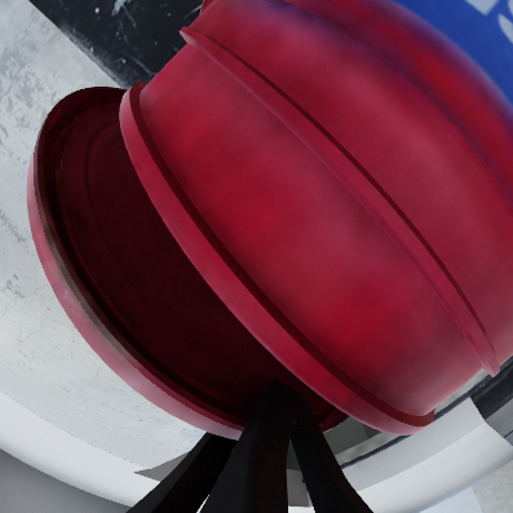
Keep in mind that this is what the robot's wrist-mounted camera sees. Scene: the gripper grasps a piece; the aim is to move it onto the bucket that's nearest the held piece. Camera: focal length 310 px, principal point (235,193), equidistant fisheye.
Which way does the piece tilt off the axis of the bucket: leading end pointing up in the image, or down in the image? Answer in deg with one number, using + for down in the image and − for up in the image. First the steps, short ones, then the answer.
Leading end at (244,222)
10 mm back along its center line: (231,234)
If it were straight, that would be at (231,235)
The difference has a component of 0.5 px up in the image
At about 1.9 px/mm, that's 0.5 / 1.9 = 0.3 mm
Its rear end leans asin(0.3 / 10) = 2° that way, so its leading end points down in the image
=> 2

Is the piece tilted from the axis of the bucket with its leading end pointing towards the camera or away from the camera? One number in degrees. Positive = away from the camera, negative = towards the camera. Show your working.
Leading end at (244,222)
10 mm back along its center line: (231,234)
If it were straight, that would be at (231,235)
The difference has a component of 0.6 px away from the camera
At about 0.62 px/mm, that's 0.6 / 0.62 = 1.0 mm
Its rear end leans asin(1.0 / 10) = 6° that way, so its leading end points towards the camera
=> -6

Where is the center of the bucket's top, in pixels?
(298,241)

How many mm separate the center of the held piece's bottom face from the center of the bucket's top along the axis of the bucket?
15.2 mm

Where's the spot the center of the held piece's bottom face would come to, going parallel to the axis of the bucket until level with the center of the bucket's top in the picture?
(266,202)

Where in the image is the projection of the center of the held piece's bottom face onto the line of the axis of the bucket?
(275,261)

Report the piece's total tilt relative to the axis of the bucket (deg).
6
